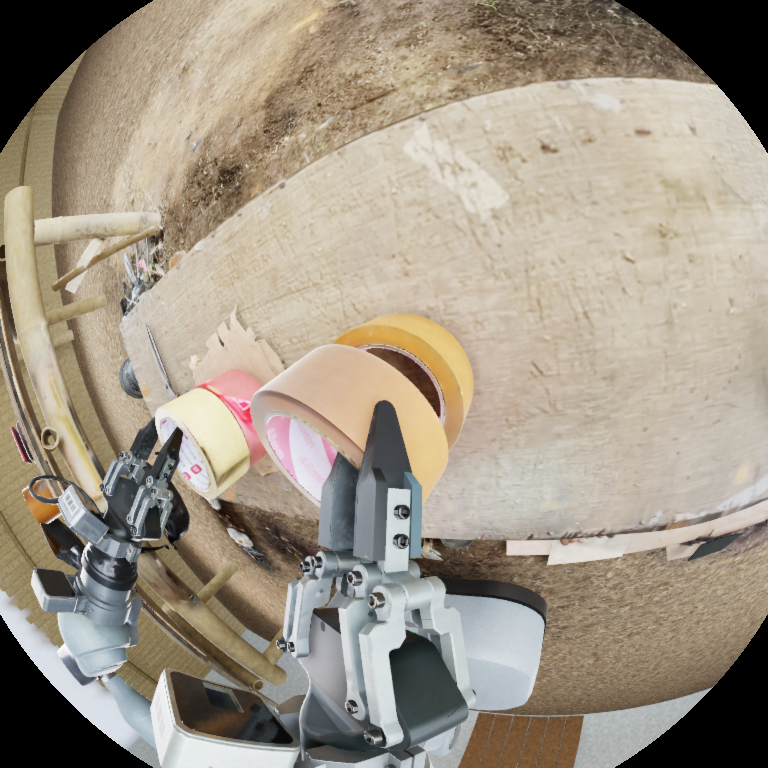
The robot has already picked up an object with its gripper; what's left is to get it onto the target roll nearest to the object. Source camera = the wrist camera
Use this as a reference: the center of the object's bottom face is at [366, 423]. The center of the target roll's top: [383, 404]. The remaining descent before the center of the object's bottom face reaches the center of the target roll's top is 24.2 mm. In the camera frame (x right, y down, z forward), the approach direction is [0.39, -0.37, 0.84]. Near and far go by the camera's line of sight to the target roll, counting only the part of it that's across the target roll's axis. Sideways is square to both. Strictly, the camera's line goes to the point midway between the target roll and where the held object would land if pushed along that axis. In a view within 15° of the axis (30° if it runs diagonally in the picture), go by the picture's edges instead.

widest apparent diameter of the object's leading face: 179 px
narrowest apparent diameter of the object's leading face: 100 px
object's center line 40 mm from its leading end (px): [322, 470]
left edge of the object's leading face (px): [303, 363]
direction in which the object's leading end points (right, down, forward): [0.54, -0.54, 0.64]
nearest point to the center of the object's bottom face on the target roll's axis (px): [366, 422]
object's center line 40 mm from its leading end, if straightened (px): [330, 462]
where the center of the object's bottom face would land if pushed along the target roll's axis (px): [383, 405]
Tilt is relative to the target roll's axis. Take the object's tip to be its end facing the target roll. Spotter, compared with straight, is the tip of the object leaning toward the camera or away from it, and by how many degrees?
Toward the camera, 17°
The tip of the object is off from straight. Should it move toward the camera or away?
away
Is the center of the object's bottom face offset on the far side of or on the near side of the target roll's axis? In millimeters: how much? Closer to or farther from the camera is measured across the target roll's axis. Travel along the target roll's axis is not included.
far side, 1 mm
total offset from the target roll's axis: 1 mm
